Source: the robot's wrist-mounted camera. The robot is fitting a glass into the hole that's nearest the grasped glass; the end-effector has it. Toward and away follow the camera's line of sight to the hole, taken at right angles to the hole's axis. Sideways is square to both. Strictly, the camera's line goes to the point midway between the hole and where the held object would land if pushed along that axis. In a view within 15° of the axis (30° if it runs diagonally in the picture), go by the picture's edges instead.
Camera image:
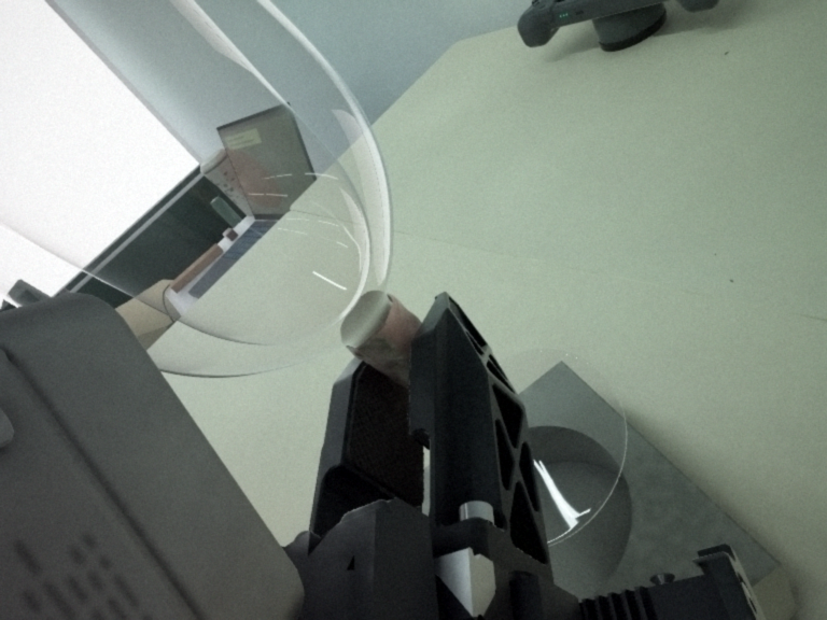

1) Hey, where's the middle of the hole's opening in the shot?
(533, 509)

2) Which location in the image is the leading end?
(522, 441)

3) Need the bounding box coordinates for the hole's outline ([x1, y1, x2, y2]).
[451, 425, 631, 613]

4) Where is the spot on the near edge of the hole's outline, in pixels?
(598, 588)

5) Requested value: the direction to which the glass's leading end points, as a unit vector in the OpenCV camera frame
[0.62, 0.53, 0.58]

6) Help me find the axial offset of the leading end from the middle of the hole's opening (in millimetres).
43.5 mm

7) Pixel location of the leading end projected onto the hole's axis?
(483, 455)

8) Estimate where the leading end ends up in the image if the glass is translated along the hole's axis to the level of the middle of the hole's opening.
(568, 497)

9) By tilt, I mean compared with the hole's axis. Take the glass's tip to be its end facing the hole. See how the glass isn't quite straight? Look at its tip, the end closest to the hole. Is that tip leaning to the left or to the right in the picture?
Right

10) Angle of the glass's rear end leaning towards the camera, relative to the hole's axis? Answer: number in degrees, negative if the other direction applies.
0.7
